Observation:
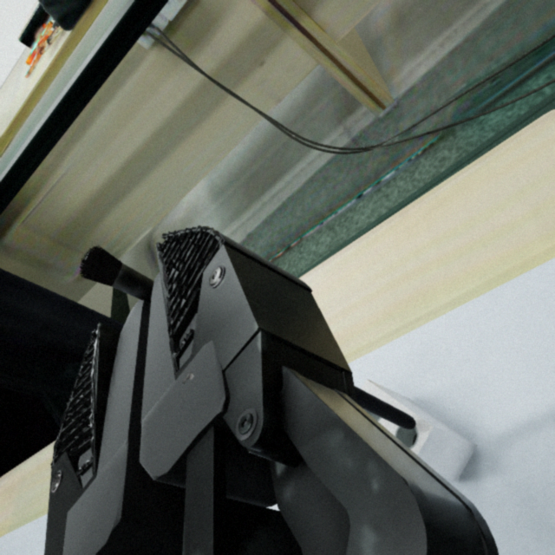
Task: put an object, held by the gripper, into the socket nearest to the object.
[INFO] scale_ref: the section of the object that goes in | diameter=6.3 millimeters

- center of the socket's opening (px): x=406, y=435
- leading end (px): x=413, y=425
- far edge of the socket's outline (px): x=397, y=432
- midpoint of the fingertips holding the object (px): x=159, y=294
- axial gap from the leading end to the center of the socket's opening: 2.7 mm
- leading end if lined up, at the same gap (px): x=402, y=434
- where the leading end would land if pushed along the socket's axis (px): x=417, y=426
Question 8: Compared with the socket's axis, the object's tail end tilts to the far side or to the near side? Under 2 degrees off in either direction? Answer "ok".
far side
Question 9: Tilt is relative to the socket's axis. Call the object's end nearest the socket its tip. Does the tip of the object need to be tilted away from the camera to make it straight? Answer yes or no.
yes
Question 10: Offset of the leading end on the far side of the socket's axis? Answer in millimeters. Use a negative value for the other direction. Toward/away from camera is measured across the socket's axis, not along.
-3.6
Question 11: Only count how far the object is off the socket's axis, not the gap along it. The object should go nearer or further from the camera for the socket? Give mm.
Further, 3.6 mm.
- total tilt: 10 degrees
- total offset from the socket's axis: 6.5 mm
